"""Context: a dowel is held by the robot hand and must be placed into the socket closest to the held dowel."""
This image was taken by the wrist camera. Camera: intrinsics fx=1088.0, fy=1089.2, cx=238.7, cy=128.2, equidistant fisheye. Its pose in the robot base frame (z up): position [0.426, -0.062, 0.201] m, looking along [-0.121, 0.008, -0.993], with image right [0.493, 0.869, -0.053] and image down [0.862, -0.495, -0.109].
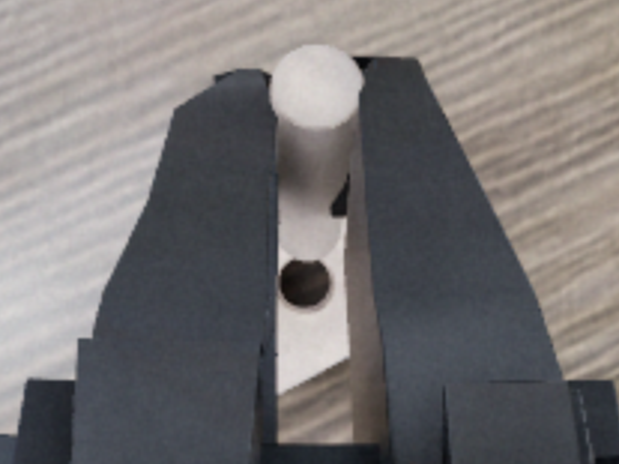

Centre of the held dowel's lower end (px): [308, 230]
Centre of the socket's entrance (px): [305, 284]
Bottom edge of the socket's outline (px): [305, 314]
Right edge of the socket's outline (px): [334, 284]
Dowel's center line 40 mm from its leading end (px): [312, 118]
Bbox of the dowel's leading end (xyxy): [275, 199, 340, 261]
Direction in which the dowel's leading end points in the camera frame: [0.05, 0.37, 0.93]
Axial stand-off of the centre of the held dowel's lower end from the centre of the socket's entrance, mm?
Hard to tell from nearly end-on: probably 24 to 43 mm. A look from the side would settle it.
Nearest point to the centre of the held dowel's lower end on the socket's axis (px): [307, 293]
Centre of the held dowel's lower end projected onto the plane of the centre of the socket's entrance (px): [305, 233]
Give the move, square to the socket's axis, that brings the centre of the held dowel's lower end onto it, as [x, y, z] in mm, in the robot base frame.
[7.5, -4.4, 0.0]
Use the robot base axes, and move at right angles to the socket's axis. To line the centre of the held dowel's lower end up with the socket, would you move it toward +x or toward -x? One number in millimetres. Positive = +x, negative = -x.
7
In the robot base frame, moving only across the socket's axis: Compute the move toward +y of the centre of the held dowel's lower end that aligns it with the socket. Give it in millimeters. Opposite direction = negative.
-4
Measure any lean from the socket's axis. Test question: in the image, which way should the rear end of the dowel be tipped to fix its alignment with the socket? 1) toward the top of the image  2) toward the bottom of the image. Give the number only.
2
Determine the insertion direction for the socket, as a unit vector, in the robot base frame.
[0.00, 0.00, -1.00]
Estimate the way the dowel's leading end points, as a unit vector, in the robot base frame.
[0.24, -0.14, -0.96]
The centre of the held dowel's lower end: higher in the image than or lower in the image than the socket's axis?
Higher
